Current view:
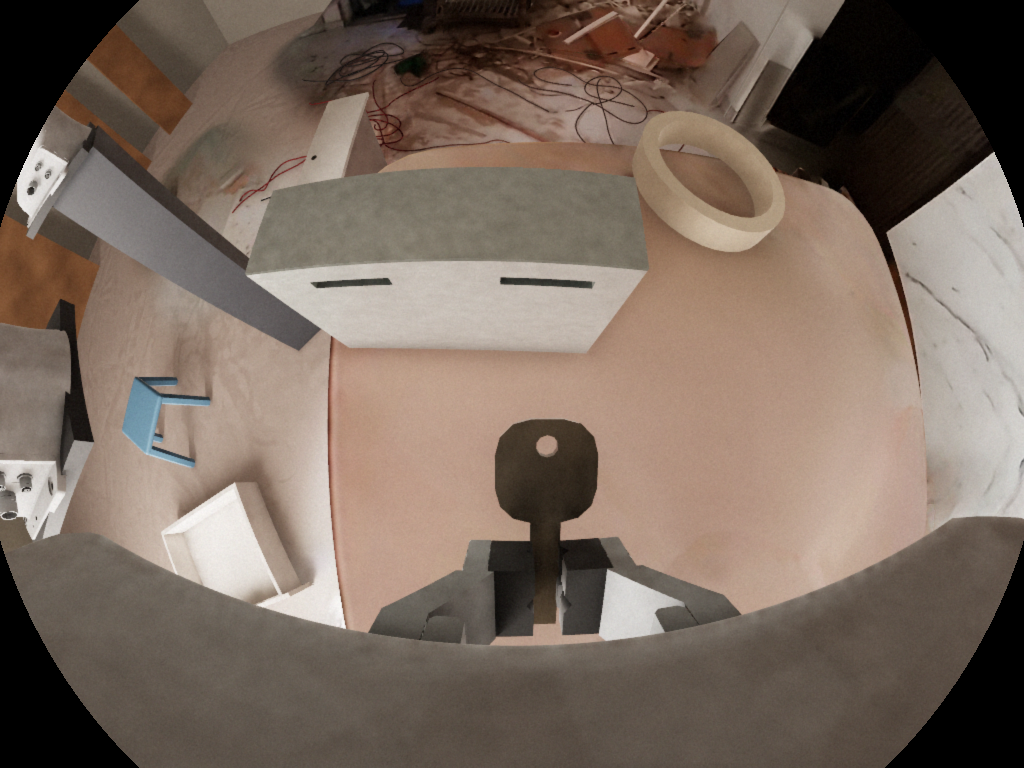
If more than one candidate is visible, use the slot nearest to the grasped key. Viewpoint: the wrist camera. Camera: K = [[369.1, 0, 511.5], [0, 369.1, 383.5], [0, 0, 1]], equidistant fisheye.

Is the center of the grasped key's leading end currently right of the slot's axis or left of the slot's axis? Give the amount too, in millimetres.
0.1 mm right
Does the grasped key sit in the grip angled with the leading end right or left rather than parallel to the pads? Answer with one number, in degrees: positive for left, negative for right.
0
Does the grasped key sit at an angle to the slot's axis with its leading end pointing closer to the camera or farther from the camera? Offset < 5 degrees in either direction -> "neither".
closer
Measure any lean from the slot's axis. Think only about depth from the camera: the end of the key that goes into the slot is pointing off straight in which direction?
Toward the camera
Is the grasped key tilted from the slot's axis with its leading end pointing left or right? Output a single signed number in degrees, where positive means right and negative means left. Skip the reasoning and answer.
-1
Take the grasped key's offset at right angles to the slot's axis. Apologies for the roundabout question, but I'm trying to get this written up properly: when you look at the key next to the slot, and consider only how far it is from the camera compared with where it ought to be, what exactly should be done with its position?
Move it farther from the camera
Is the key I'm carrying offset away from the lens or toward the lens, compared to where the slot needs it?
It's offset toward the lens.
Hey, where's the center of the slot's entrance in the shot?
[547, 282]
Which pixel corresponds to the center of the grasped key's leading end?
[546, 418]
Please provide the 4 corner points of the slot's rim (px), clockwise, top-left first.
[499, 277], [595, 281], [592, 288], [500, 284]
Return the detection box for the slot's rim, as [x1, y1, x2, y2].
[499, 277, 595, 288]
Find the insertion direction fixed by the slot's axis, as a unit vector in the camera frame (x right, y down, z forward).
[0.03, -0.98, 0.18]
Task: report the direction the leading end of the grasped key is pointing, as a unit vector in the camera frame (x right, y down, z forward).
[0.00, -1.00, -0.01]
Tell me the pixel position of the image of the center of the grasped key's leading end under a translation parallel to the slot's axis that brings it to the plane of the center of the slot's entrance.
[548, 275]
